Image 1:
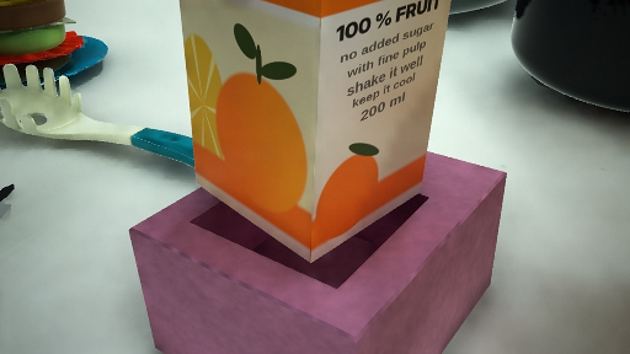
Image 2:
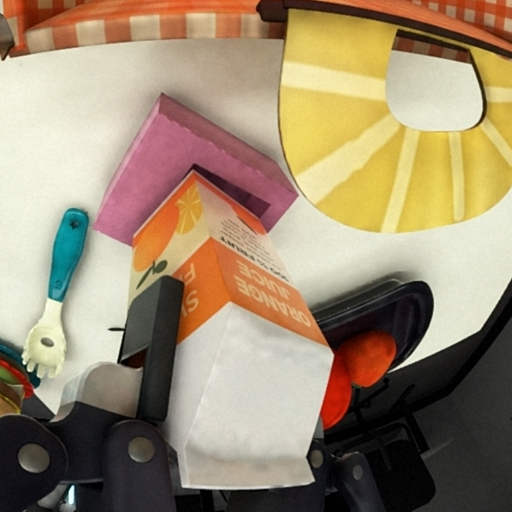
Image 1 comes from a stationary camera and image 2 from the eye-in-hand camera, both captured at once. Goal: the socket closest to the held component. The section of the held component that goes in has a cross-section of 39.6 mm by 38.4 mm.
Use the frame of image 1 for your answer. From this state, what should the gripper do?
Tilt the held component's tail end 3.6 degrees left and 3.2 degrees farther from the camera, pivoting on its leading end. Turn it 8.8 degrees counterclockwise, as seen from its tail end. Shift the held component 5.0 mm closer to the camera. Then guide it straight in.
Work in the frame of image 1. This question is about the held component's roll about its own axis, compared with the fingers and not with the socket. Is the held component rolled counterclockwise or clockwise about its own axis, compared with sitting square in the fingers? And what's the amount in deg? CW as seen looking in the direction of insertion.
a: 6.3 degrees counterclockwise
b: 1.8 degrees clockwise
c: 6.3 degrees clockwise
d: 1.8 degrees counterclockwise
c
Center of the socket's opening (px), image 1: (312, 209)
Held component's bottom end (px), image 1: (309, 187)
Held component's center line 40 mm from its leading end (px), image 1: (315, 22)
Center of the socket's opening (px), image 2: (207, 220)
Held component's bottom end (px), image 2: (196, 226)
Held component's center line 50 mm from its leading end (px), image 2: (216, 309)
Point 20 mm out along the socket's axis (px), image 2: (212, 249)
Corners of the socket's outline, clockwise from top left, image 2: (193, 161), (271, 204), (218, 267), (144, 235)
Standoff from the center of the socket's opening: 3.0 mm
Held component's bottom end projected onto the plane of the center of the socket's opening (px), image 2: (195, 222)
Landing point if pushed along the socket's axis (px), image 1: (309, 197)
